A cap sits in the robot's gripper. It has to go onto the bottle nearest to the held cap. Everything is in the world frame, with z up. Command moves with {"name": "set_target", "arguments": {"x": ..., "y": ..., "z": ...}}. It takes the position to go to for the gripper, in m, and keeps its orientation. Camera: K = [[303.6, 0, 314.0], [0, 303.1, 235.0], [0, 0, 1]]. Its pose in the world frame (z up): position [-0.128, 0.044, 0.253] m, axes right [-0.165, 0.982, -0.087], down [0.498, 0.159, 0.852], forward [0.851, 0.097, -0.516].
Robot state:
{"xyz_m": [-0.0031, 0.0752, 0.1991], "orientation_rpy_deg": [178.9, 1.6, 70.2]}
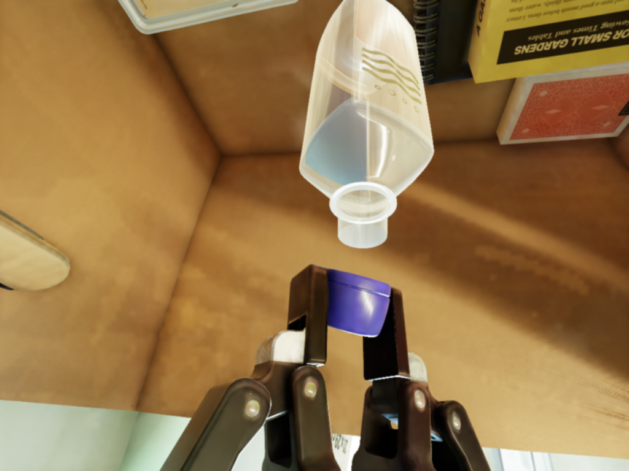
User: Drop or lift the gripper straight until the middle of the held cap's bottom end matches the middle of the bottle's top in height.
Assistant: {"name": "set_target", "arguments": {"x": -0.0031, "y": 0.0752, "z": 0.1785}}
